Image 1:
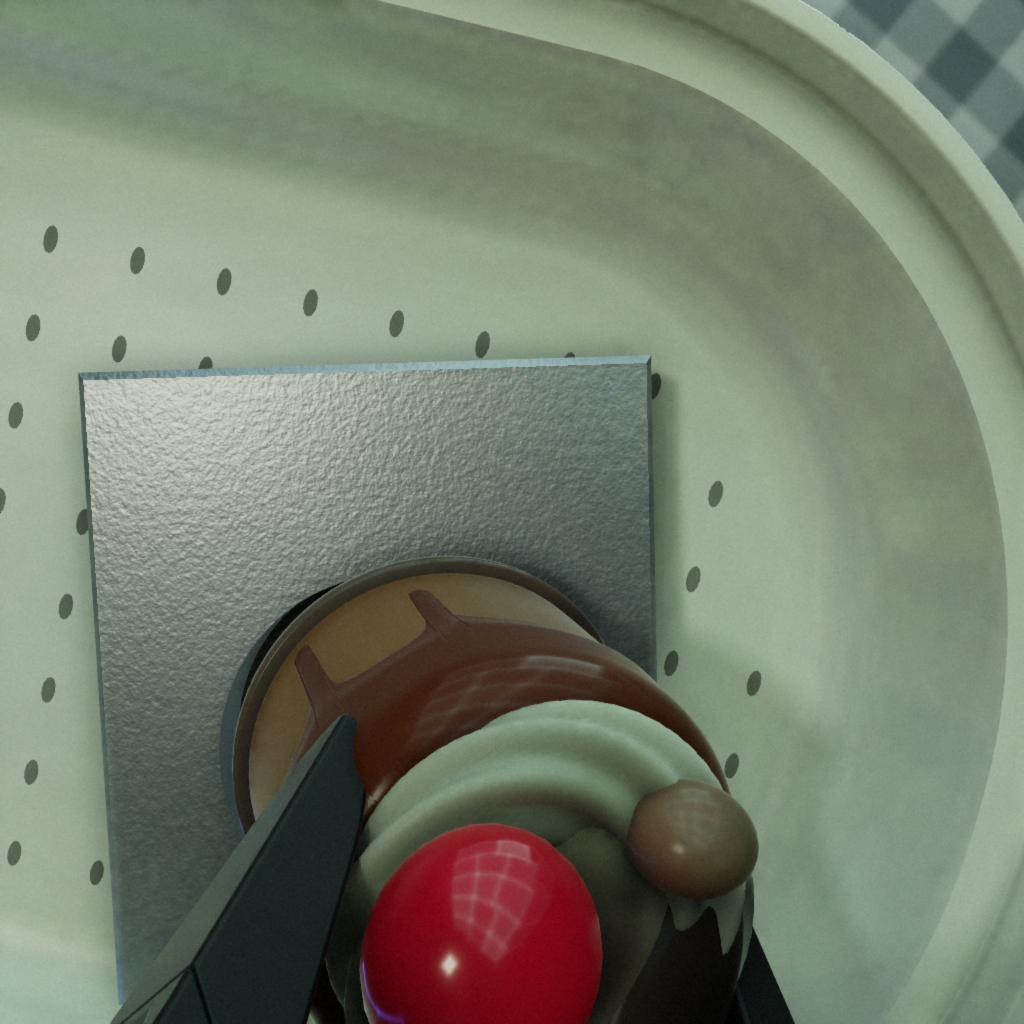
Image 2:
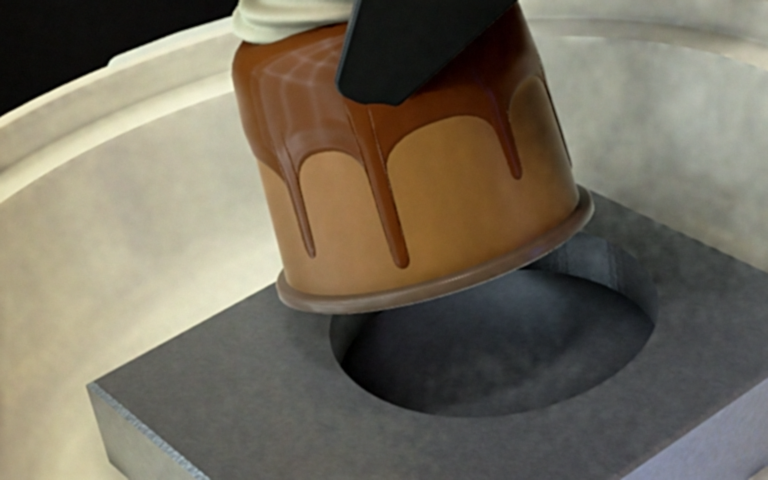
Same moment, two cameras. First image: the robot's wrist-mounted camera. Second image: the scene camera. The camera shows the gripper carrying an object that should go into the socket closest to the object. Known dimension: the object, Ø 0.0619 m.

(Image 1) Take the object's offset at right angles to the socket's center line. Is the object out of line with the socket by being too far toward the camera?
Yes
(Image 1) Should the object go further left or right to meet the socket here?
left
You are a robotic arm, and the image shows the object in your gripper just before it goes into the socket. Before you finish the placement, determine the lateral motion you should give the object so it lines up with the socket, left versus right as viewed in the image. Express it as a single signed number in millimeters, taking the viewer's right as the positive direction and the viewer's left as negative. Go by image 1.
-4.8 mm
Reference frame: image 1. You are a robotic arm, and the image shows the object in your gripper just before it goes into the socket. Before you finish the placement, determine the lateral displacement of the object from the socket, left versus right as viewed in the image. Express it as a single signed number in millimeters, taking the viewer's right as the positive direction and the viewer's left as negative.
+4.8 mm
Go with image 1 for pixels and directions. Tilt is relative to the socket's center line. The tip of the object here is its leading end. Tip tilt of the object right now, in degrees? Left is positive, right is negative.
+18°
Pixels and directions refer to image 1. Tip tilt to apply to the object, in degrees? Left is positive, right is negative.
-18°
